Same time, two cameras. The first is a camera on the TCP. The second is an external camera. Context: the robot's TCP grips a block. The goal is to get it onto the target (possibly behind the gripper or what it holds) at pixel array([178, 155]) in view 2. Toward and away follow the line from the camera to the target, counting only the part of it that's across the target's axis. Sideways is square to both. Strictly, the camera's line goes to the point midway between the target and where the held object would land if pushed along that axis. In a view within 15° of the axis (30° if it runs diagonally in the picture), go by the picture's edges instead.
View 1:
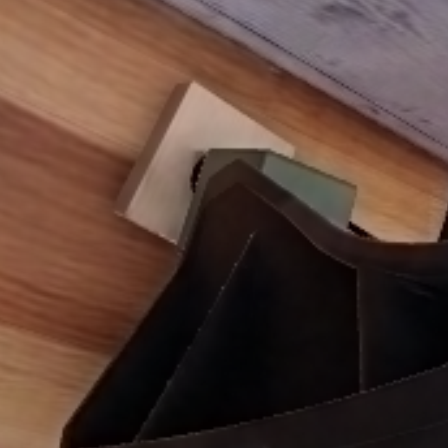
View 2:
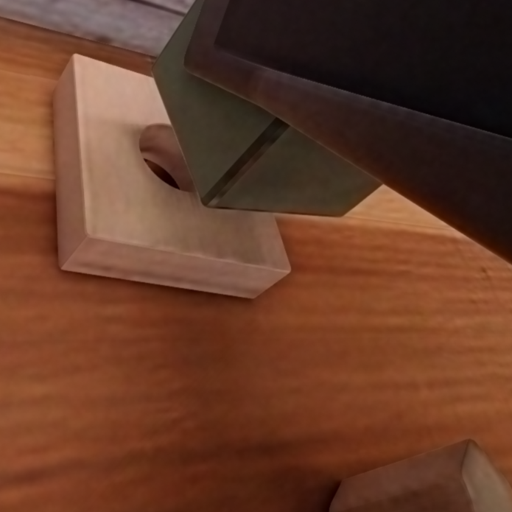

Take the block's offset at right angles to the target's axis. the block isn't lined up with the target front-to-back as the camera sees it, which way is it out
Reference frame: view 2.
forward, toward the camera
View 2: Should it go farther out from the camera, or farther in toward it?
Farther out from the camera, 5.3 mm.
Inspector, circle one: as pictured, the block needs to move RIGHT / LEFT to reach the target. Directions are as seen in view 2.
Left
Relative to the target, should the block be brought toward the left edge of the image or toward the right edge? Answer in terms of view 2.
It should be brought toward the left edge.
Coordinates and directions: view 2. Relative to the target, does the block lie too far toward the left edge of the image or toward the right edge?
It lies too far toward the right edge.
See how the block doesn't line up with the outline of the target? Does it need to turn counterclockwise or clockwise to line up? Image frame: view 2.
clockwise
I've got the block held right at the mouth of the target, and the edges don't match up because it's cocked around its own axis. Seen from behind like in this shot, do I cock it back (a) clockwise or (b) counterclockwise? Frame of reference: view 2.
a
